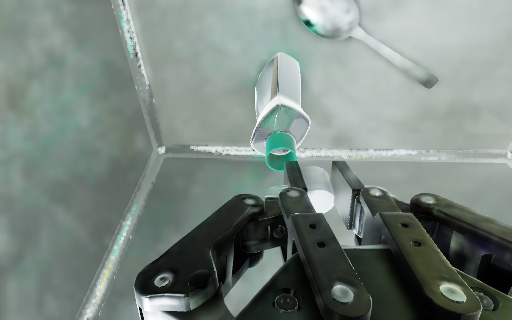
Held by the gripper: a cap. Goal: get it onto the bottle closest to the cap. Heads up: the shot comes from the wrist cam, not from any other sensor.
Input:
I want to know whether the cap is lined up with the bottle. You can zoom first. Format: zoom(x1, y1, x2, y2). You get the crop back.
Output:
zoom(220, 80, 380, 240)
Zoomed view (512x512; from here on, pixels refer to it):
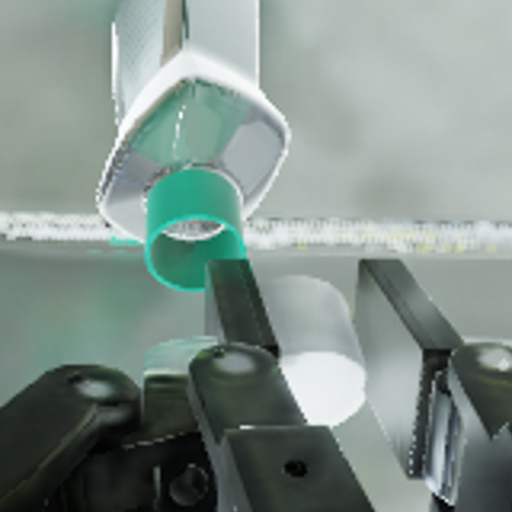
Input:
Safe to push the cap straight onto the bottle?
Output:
Not yet. Tilt the cap's tail end 4 degrees to the left and 3 degrees nearer to the camera, pivoting on its leading end. Move the cap 15.7 mm to the left and 3.2 mm nearer to the camera. Then push it straight on.
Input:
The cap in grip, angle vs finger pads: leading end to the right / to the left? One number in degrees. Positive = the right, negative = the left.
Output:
-2
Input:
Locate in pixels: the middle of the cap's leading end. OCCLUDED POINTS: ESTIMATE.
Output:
[284, 320]
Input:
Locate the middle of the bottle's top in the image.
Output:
[195, 254]
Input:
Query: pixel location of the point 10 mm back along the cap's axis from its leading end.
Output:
[295, 361]
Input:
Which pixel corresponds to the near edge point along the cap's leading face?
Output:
[282, 276]
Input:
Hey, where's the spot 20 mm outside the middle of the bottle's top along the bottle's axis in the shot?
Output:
[199, 325]
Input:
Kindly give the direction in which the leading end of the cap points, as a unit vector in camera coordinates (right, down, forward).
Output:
[-0.06, -0.68, 0.73]
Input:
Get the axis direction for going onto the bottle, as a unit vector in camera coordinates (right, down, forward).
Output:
[0.03, -0.65, 0.76]
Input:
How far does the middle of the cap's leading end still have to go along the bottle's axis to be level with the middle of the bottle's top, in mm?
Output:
17.6 mm
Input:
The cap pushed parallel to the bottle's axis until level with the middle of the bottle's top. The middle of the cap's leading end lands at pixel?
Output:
[275, 258]
